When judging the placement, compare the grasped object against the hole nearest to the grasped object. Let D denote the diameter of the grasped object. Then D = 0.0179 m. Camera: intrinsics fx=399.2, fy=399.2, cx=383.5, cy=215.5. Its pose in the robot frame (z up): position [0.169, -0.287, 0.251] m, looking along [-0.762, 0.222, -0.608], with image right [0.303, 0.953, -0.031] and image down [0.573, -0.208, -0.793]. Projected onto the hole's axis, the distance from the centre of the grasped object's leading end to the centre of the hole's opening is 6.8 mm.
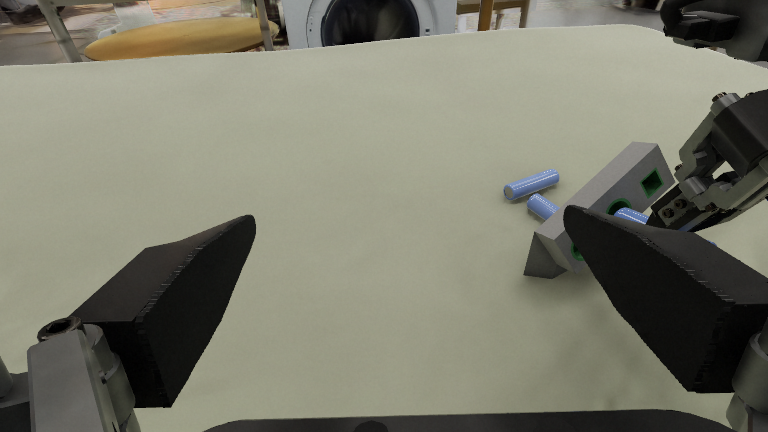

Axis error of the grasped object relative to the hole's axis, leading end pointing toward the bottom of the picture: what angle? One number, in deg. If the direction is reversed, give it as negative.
-6
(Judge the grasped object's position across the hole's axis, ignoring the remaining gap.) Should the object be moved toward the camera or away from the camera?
away from the camera
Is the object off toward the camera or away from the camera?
toward the camera
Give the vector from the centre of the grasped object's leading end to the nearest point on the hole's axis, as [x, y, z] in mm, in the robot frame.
[-0.3, 4.4, 0.7]
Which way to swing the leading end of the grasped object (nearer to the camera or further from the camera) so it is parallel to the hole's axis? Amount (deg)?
nearer, 1°
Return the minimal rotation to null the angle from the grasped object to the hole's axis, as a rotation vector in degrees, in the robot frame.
[-1, -5, 3]
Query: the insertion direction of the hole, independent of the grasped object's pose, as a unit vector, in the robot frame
[-0.93, 0.00, -0.36]
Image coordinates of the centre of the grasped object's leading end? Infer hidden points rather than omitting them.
[621, 218]
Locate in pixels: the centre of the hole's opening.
[618, 214]
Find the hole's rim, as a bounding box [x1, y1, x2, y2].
[607, 201, 629, 227]
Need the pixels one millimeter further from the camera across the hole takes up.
1.0
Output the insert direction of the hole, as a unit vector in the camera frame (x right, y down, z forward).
[-0.27, -0.24, 0.93]
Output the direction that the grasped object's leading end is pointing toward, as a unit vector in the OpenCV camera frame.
[-0.23, -0.34, 0.91]
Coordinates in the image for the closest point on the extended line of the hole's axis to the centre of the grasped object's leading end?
[626, 216]
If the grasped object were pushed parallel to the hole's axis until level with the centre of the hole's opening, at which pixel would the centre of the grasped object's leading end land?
[613, 216]
